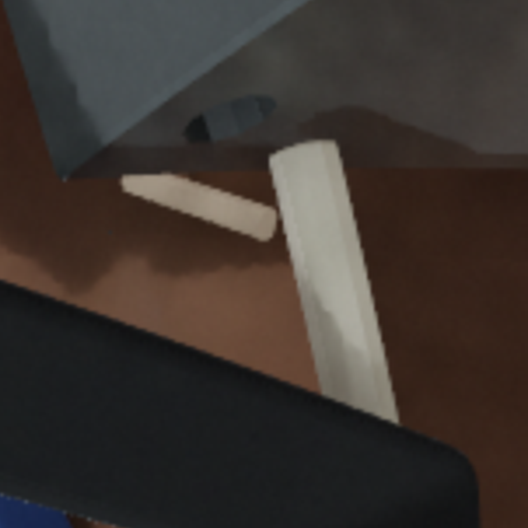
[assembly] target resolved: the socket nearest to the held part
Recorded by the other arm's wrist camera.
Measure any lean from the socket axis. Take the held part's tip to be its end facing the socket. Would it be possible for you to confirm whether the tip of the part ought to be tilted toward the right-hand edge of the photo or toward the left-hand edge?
It ought to be tilted toward the left-hand edge.

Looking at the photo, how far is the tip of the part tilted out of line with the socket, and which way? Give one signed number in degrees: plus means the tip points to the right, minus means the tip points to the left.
6°

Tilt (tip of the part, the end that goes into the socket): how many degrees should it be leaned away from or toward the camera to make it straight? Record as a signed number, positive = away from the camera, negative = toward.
6°

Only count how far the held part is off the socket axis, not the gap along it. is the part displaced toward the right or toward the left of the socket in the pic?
toward the right

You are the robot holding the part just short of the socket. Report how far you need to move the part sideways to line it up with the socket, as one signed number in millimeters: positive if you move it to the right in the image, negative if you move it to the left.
-3.5 mm

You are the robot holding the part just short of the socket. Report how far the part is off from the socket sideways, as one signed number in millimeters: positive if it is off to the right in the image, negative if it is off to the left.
+3.5 mm

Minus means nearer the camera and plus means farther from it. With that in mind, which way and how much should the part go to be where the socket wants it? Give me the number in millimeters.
-2.2 mm
